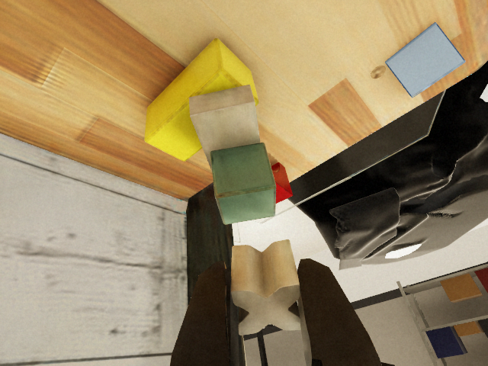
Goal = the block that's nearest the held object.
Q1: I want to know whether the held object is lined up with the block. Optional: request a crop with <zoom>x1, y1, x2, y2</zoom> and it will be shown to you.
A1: <zoom>160, 160, 360, 360</zoom>
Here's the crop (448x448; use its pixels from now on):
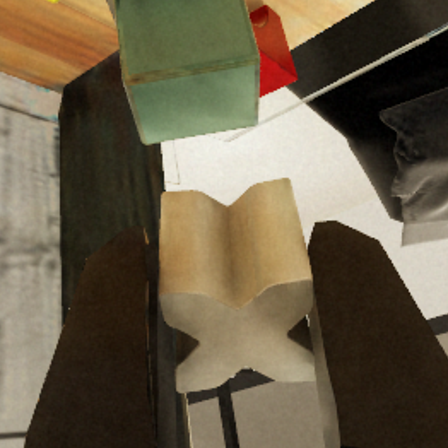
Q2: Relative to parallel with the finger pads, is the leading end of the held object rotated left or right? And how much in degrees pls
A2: 0°
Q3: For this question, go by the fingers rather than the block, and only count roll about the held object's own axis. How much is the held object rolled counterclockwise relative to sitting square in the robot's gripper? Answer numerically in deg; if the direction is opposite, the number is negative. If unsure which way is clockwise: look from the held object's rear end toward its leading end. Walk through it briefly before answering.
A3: Across its leading end, its midline runs from (169, 238) to (293, 226)
Square in the fingers, that would run from (169, 238) to (293, 226)
So it's rolled about 0°
=> 0
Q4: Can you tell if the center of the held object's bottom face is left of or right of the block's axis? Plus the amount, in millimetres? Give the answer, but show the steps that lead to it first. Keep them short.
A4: Leading end at (231, 232), block at (197, 107)
Gap along the axis ≈ 29.0 mm
Pushed straight on, it lands at (207, 105)
Its miss has a component of 10.0 px right
Scale that way ≈ 4.49 px/mm
Offset = 10.0 / 4.49 = 2.2 mm
=> 2.2 mm right
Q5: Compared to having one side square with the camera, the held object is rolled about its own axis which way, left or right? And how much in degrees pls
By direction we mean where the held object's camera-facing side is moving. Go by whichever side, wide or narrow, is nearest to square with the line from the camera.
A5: 1° left
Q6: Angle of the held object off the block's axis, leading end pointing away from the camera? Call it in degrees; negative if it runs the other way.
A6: +28
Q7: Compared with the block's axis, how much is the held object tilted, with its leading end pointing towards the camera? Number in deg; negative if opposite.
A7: -28
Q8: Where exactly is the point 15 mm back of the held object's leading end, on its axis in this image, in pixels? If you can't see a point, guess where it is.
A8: (237, 293)
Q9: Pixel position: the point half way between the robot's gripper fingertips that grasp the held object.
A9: (233, 262)
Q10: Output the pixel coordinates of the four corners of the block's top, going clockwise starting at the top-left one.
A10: (121, 82), (262, 59), (259, 127), (142, 147)
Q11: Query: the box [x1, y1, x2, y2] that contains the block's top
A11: [121, 59, 262, 147]
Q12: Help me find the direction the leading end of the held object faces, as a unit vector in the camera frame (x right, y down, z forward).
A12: [-0.01, -0.46, 0.89]
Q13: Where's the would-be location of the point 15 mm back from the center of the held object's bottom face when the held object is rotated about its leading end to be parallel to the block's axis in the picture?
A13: (246, 311)
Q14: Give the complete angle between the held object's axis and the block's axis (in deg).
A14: 28
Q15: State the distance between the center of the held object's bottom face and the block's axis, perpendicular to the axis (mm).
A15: 2.2
